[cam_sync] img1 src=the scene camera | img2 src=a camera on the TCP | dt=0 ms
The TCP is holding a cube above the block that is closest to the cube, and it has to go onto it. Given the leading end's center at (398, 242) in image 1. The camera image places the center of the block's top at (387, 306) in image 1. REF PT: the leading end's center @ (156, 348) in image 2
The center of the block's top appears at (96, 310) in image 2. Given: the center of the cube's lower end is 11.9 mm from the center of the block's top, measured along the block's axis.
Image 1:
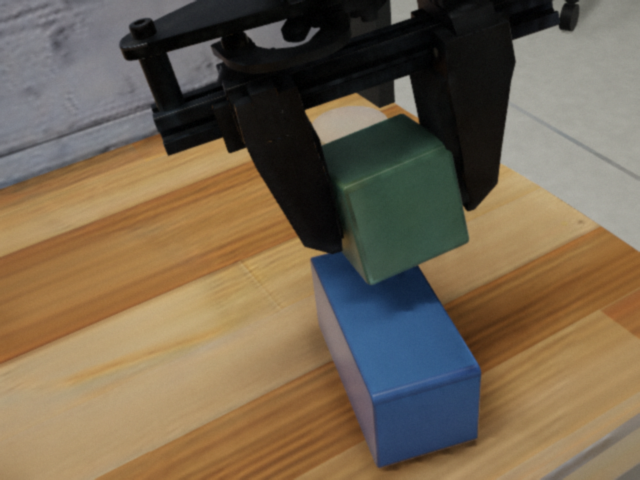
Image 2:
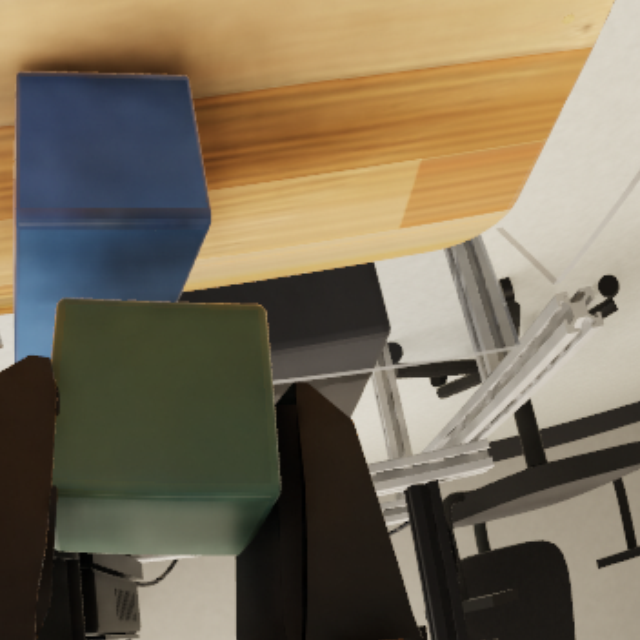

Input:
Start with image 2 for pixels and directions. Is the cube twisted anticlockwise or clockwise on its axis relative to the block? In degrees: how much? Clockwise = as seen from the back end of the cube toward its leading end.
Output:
Anticlockwise, 6°

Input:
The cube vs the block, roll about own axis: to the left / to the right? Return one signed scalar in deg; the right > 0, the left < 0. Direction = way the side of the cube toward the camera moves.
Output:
-6

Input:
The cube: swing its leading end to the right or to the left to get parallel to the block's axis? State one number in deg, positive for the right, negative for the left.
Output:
-6

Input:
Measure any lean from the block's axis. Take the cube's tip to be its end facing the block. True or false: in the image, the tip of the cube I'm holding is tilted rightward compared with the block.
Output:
True

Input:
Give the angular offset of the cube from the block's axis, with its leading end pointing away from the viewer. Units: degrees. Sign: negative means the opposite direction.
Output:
9

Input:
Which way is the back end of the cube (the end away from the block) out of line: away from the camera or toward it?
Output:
Toward it

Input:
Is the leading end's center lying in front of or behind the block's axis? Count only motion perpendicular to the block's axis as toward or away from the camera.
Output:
In front

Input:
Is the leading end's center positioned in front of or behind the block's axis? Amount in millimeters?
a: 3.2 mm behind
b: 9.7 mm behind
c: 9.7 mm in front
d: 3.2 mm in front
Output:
c

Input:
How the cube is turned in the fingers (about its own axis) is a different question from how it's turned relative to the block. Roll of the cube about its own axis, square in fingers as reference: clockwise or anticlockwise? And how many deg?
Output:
Anticlockwise, 7°
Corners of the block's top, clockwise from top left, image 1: (308, 255), (399, 232), (482, 368), (371, 399)
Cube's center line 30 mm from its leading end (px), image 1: (374, 147)
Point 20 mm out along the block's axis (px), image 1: (383, 249)
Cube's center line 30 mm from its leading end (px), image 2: (154, 530)
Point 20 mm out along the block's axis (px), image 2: (104, 419)
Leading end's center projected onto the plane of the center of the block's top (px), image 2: (149, 282)
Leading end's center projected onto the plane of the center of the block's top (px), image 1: (400, 275)

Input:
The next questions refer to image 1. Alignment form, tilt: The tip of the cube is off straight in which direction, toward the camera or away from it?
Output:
The tip is off straight by 6° toward the camera.

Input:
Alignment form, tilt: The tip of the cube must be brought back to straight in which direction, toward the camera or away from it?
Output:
The tip must be brought back 6° away from the camera.
